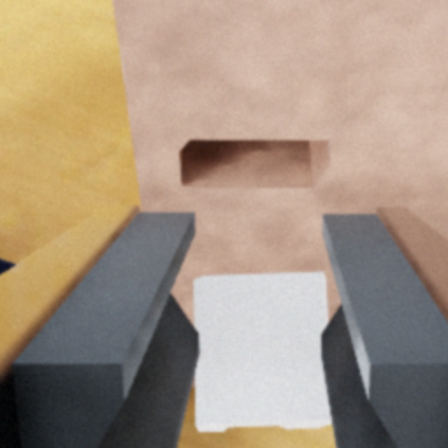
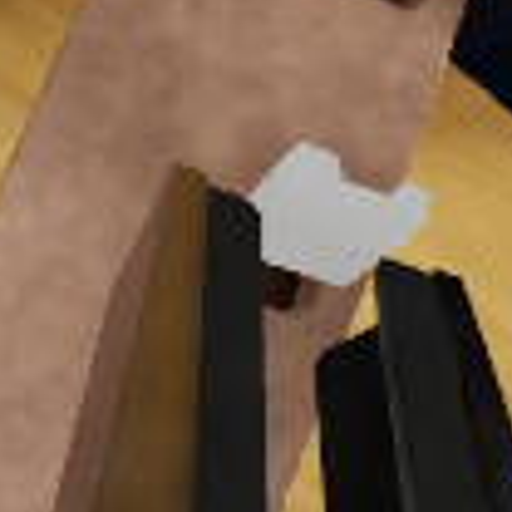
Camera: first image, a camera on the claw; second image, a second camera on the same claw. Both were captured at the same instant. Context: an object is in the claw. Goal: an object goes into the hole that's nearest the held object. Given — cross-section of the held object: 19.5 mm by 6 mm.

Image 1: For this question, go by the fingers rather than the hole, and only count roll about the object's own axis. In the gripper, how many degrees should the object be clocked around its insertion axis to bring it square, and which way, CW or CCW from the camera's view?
2° CW
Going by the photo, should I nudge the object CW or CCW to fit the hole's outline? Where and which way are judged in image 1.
Nudge it 4° CW.
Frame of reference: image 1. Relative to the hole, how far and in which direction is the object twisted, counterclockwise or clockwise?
It's twisted 4° counterclockwise.
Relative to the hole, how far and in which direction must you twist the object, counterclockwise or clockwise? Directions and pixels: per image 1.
Twist it 4° clockwise.
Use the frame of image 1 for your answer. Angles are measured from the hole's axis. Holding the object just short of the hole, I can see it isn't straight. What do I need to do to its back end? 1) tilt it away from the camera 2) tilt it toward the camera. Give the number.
2
